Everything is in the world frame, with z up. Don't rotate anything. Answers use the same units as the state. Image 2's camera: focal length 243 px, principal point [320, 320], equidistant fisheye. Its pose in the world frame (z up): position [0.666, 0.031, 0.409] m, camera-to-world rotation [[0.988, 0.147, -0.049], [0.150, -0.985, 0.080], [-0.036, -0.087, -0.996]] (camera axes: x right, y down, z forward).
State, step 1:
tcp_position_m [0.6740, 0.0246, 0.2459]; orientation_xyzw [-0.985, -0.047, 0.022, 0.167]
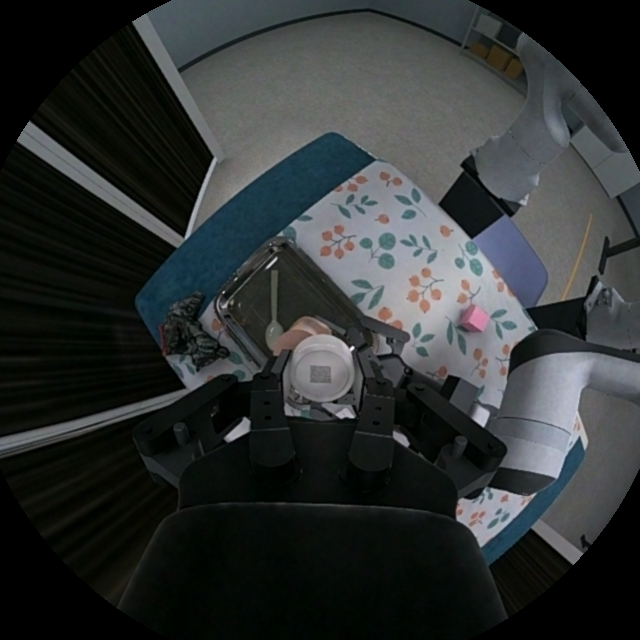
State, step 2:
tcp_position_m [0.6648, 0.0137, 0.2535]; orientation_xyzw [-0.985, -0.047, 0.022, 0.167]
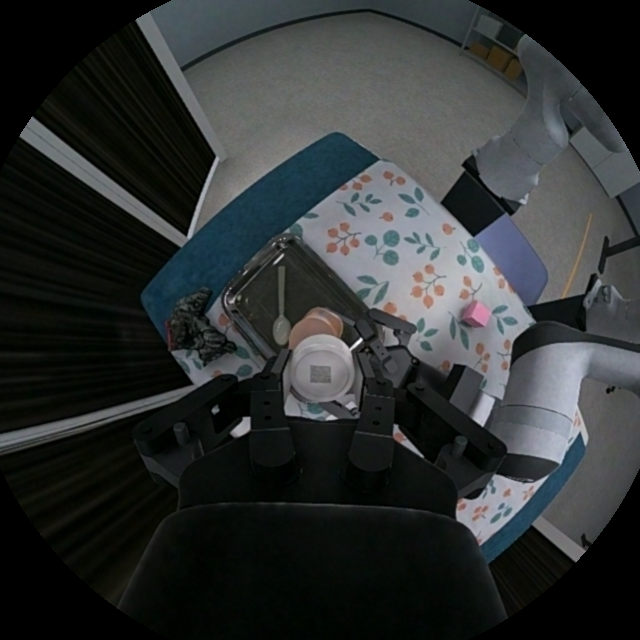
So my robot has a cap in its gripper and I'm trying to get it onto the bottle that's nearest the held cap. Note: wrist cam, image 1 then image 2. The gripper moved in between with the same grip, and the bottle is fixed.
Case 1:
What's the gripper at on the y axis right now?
0.0137
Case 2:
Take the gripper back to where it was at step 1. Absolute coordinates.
[0.6740, 0.0246, 0.2459]
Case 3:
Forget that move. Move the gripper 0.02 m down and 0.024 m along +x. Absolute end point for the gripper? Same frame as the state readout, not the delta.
[0.6888, 0.0137, 0.2335]
